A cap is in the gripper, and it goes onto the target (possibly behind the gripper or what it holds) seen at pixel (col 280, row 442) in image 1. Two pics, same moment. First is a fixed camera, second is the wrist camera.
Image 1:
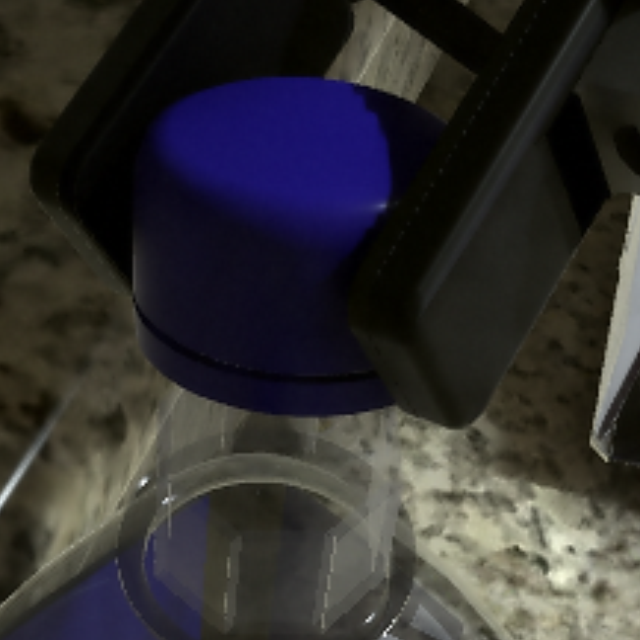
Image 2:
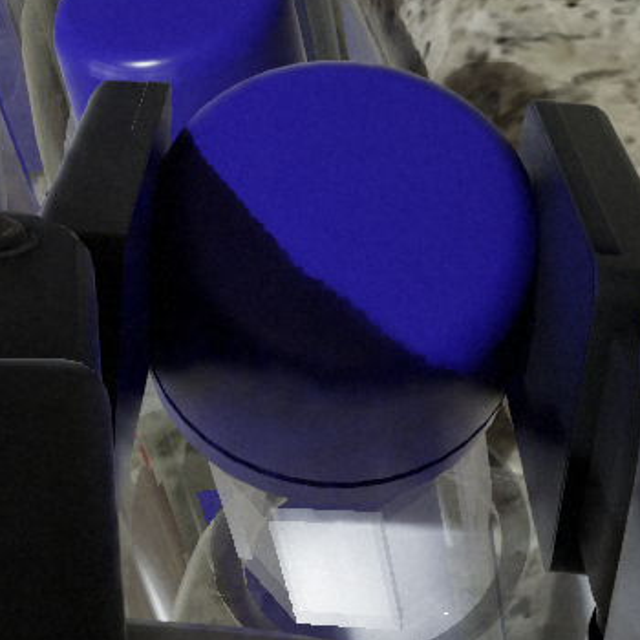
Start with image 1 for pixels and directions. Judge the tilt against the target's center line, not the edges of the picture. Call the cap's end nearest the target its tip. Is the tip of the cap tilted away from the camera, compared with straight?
No
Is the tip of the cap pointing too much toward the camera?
Yes
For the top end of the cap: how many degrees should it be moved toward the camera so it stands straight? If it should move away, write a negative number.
+17.9°
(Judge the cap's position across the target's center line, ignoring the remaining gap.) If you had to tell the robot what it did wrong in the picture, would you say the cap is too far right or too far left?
I'd say it's too far right.
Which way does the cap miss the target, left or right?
right
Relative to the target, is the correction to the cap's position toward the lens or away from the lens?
Toward the lens
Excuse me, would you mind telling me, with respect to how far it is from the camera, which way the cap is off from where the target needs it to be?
Too far from the camera
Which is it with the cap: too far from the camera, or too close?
Too far from the camera, 2.8 mm.
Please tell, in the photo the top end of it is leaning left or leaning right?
left
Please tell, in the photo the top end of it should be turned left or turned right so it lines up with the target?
right
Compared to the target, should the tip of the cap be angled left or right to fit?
Left.
